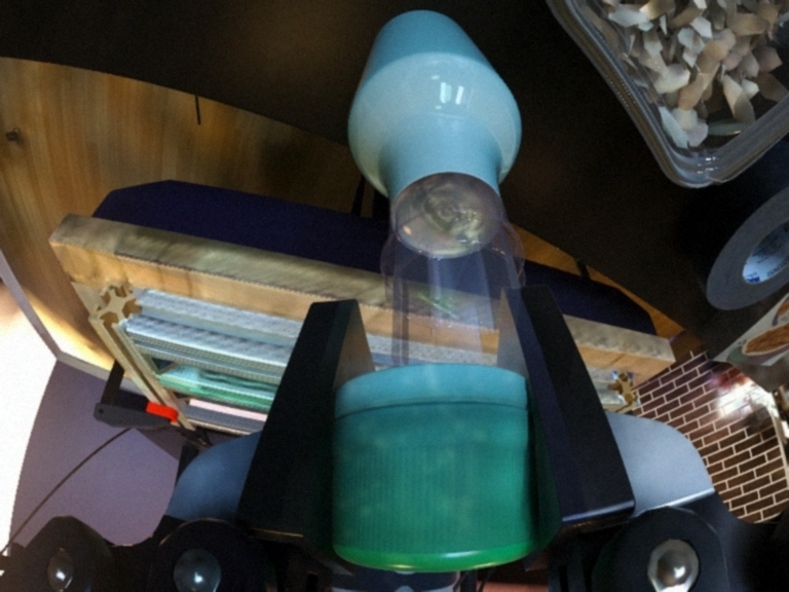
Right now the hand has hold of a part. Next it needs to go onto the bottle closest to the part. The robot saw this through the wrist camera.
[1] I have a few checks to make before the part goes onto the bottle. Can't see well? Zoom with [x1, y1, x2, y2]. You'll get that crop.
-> [200, 202, 590, 592]
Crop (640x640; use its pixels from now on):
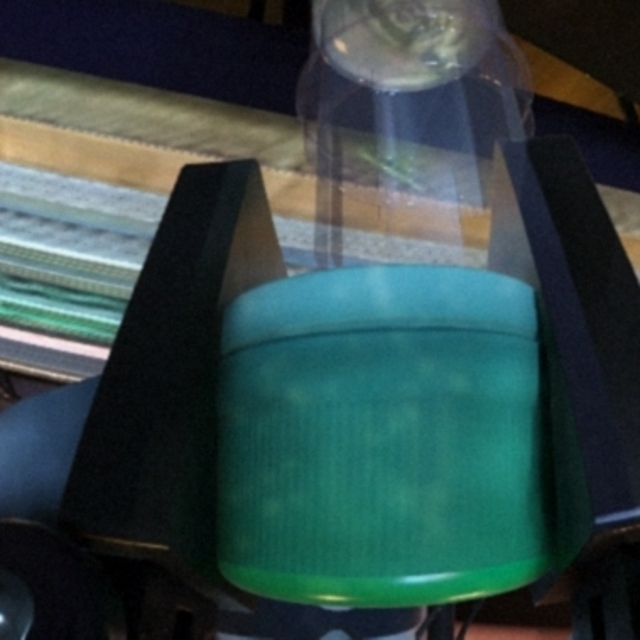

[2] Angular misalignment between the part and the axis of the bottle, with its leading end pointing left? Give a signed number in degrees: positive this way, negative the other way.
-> 0.0

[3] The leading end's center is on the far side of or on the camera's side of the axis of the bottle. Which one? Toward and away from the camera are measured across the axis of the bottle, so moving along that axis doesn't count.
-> Camera's side

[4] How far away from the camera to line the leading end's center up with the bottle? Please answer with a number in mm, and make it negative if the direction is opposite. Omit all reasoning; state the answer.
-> 1.7

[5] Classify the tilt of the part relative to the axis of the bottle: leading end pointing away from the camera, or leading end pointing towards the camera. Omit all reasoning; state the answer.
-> Towards

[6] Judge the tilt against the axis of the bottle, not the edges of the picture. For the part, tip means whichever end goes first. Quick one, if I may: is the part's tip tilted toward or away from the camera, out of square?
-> Toward

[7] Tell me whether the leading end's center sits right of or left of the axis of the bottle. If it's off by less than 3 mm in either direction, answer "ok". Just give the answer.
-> Left
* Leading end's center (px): [383, 323]
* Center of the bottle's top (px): [431, 268]
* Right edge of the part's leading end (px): [541, 310]
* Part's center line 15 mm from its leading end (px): [387, 511]
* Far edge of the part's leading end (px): [390, 359]
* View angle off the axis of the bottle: 63.8°
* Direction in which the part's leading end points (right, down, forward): [0.01, -0.83, 0.55]
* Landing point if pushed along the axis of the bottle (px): [381, 262]
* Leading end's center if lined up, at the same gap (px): [436, 327]
